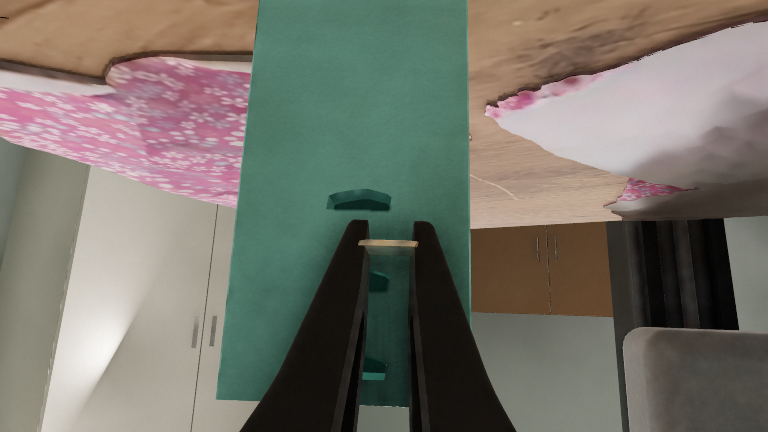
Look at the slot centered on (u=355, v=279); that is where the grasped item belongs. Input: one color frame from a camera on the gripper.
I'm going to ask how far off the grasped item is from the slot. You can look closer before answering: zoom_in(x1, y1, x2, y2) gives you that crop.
zoom_in(220, 150, 480, 410)
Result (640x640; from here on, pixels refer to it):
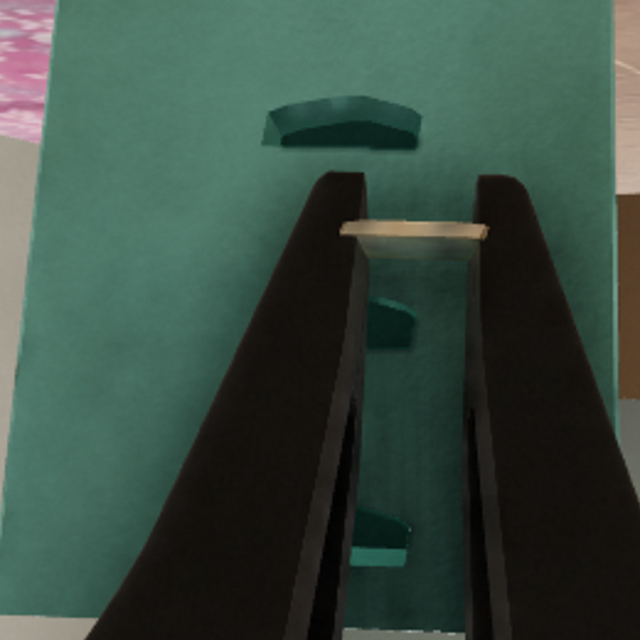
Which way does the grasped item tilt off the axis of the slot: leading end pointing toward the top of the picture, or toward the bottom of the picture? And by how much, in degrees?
Up, 1.2 degrees
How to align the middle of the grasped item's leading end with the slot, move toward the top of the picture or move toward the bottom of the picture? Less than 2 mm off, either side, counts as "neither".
Down
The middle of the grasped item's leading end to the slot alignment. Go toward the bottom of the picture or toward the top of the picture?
Down
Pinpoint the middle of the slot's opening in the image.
(333, 318)
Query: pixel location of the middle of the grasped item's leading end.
(415, 252)
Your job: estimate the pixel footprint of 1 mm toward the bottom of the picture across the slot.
11.3
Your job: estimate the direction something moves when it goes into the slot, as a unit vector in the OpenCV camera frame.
[0.02, 0.21, 0.98]
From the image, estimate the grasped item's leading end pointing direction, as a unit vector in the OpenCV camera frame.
[0.02, 0.19, 0.98]
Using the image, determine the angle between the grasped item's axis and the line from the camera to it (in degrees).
5.9 degrees
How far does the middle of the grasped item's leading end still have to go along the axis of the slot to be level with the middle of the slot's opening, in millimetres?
Can't tell exactly from nearly end-on: roughly 3 to 14 mm. A look from the side would help.
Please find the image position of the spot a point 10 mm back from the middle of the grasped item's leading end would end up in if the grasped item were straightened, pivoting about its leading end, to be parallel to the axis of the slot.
(413, 234)
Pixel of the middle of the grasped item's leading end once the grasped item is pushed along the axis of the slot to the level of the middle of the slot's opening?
(416, 266)
